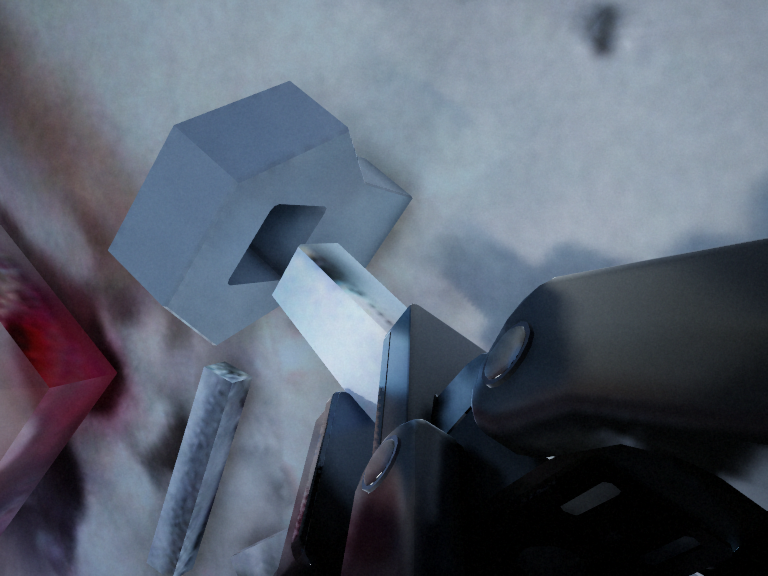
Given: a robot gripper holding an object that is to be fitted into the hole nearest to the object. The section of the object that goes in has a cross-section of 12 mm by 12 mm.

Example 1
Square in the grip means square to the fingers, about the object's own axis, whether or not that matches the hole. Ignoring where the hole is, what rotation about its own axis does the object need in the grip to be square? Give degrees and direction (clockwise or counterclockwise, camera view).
5.3° clockwise
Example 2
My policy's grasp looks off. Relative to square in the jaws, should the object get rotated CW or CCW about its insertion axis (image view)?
CW
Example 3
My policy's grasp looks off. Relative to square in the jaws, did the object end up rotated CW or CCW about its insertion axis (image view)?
CCW
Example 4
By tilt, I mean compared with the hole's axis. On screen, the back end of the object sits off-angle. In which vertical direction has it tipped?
Down
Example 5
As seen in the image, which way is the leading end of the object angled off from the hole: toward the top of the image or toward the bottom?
top
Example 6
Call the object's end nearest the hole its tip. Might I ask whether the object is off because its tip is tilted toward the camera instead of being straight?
No
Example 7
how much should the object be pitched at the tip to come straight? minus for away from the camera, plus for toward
+3.4°
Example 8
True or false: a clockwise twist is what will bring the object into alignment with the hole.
True
